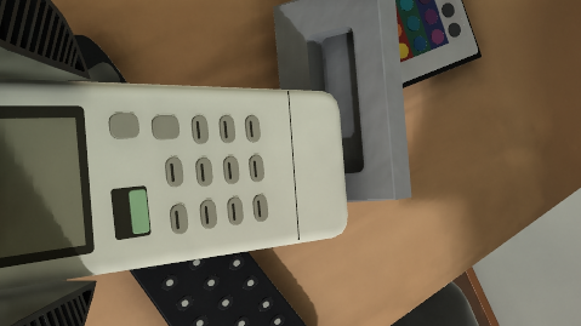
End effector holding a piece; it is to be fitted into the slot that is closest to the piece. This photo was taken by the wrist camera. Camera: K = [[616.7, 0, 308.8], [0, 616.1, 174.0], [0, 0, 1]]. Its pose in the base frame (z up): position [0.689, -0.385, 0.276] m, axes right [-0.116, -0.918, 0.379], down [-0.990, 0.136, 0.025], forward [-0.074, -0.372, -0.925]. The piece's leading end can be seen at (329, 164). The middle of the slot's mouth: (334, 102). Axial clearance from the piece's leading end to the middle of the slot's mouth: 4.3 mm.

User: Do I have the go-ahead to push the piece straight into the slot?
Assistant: Not yet. Tilt the piece's tail end 13 degrees closer to the camera, pivoting on its leading end. Move the piece 25.0 mm up in the image. Then slide it straight in.

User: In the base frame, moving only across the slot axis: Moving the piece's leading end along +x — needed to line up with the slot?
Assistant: yes

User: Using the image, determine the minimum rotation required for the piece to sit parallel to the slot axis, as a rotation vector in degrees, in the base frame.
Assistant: [13, -1, 0]

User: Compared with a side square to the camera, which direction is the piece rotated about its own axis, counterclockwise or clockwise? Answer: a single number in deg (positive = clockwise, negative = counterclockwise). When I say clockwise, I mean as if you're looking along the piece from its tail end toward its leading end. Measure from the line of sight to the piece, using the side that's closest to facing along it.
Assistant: -2

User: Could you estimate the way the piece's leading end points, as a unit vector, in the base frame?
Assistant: [-0.08, -0.95, -0.31]
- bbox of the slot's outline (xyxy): [306, 24, 364, 175]
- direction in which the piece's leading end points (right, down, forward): [0.76, -0.06, 0.64]
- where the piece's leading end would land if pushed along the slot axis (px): (335, 163)
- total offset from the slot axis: 25.0 mm
